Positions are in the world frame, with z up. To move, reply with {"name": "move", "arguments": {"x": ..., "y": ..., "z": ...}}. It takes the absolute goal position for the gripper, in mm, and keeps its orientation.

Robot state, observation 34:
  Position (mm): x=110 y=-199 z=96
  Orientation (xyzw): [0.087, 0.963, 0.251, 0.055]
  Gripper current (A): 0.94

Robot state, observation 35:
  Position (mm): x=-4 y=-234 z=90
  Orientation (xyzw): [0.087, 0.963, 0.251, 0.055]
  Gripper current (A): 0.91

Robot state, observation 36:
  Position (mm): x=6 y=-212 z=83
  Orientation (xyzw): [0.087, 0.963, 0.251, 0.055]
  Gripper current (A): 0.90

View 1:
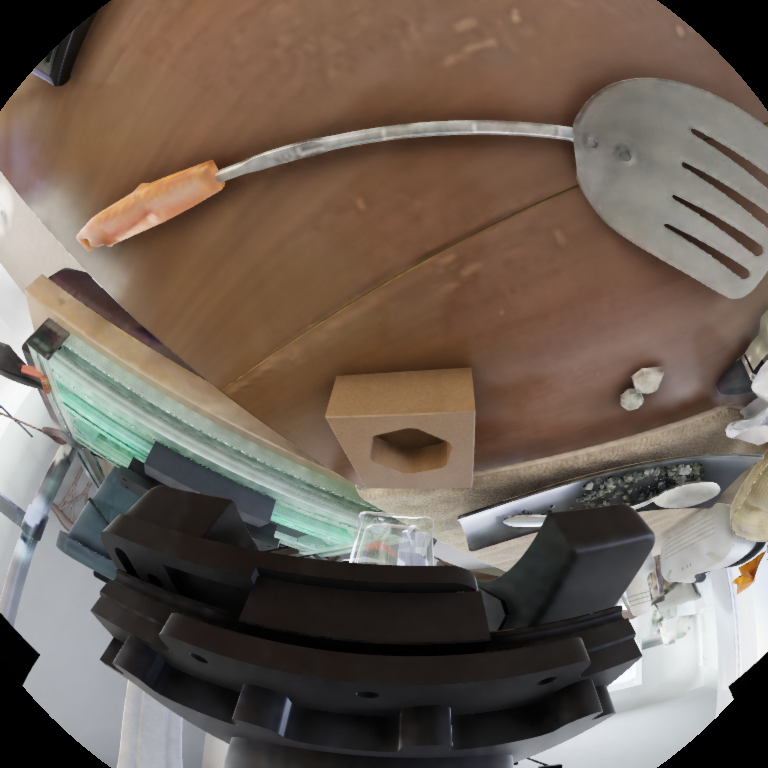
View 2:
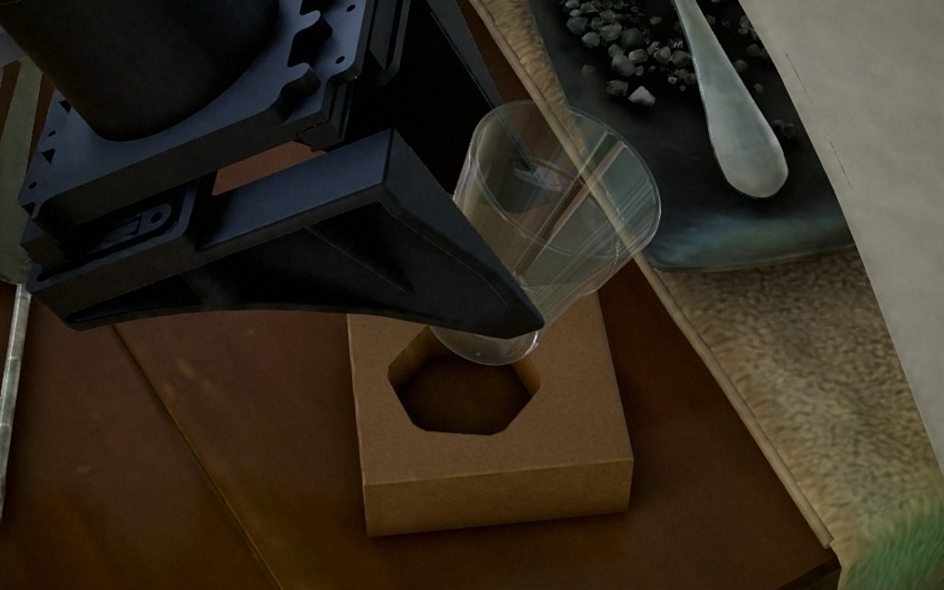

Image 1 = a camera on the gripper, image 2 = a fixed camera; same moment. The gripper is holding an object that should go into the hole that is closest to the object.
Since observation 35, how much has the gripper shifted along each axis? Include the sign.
x=10 y=22 z=-7
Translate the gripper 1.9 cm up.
{"name": "move", "arguments": {"x": 6, "y": -212, "z": 102}}
